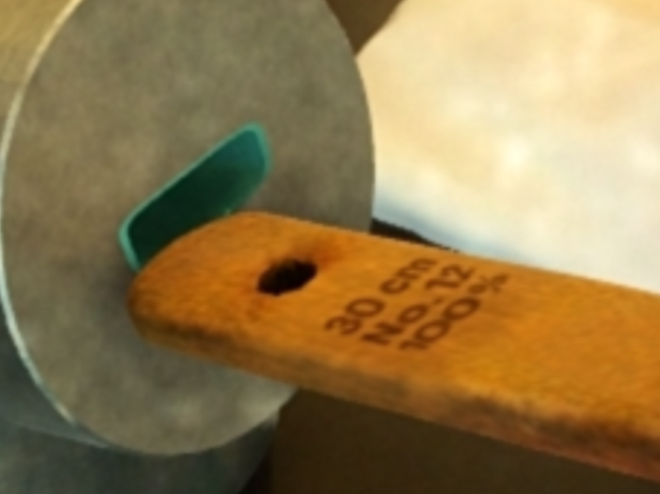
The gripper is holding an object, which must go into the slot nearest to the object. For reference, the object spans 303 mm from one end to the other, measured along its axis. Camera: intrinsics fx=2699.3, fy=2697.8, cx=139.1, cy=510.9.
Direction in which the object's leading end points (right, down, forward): [-0.66, -0.21, 0.72]
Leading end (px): (173, 271)
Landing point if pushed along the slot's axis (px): (161, 269)

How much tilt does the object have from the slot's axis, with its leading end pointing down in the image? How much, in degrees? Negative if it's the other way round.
-2
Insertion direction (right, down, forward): [-0.67, -0.19, 0.72]

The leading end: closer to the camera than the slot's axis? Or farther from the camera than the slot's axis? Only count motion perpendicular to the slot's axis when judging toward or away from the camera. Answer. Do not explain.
Closer

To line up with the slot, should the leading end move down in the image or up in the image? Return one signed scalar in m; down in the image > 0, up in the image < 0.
-0.0085

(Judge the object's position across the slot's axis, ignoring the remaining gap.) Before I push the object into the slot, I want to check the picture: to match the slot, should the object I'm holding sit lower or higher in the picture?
higher
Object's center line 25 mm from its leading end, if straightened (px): (329, 300)

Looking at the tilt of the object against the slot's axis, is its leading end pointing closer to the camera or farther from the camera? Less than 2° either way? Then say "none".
none
